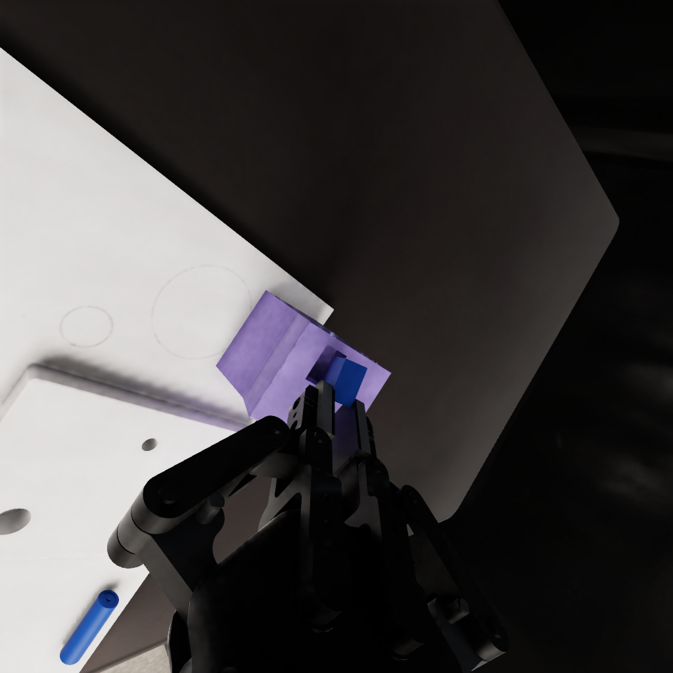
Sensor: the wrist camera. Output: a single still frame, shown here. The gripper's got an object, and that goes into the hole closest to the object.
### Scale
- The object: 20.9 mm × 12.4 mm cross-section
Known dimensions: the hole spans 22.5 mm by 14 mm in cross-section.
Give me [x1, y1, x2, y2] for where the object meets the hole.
[250, 320, 350, 420]
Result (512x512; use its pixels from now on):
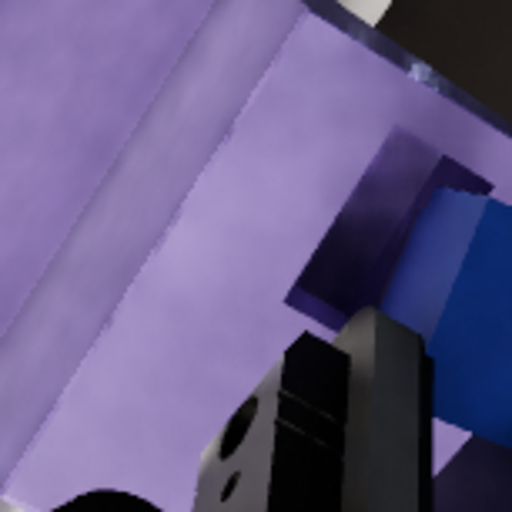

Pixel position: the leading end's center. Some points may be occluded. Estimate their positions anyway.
(418, 293)

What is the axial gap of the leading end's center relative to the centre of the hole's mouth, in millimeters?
4.9 mm

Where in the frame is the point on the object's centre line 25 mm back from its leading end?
(500, 323)

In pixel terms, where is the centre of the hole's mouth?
(389, 243)

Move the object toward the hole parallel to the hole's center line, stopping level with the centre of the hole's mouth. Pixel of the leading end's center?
(404, 278)

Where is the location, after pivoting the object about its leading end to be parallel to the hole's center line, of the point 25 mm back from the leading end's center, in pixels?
(505, 378)

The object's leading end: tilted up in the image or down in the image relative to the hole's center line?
down

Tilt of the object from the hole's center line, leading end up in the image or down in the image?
down

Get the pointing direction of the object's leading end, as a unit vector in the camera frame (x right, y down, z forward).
[-0.32, -0.01, 0.95]

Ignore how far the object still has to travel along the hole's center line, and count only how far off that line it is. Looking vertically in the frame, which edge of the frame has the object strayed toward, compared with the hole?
The bottom edge

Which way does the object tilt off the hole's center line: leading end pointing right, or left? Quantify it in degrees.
right, 1°

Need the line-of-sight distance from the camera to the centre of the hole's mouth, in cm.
21.7 cm

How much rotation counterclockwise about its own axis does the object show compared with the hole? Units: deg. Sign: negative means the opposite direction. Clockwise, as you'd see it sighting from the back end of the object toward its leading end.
7

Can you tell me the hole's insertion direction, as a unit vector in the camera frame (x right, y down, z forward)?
[-0.34, -0.23, 0.91]
